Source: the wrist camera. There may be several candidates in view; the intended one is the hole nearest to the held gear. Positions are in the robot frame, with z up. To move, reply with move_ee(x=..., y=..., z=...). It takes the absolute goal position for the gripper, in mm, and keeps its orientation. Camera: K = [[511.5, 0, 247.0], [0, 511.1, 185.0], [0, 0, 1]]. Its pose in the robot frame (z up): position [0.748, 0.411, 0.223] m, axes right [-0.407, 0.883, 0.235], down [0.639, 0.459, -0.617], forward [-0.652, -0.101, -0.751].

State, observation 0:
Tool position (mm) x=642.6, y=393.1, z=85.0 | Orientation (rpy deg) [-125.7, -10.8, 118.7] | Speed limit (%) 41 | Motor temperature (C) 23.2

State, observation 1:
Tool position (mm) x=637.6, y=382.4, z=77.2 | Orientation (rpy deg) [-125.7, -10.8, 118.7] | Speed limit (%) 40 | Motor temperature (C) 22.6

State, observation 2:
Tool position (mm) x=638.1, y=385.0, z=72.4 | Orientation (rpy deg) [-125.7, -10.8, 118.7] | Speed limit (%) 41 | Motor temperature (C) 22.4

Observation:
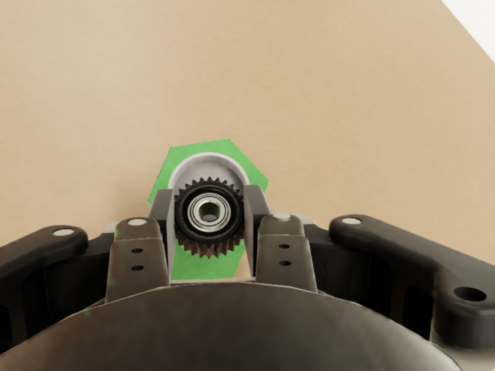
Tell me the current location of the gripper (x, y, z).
x=638.1, y=385.0, z=72.4
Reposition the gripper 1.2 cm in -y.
move_ee(x=638.1, y=373.0, z=72.4)
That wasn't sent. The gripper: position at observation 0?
x=642.6, y=393.1, z=85.0
